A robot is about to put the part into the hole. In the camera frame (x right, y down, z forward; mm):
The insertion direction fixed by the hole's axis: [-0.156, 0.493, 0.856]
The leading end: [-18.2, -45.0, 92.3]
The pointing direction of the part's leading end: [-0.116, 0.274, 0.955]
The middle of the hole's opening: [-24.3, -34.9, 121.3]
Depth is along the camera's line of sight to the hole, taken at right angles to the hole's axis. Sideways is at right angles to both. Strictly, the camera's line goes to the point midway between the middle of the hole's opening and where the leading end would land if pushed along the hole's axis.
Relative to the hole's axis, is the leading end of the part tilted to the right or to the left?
Right

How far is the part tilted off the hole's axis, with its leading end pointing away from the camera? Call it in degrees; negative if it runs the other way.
14

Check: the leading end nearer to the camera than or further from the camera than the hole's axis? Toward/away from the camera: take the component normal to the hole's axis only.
Nearer

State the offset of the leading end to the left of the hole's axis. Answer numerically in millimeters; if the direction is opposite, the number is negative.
-1
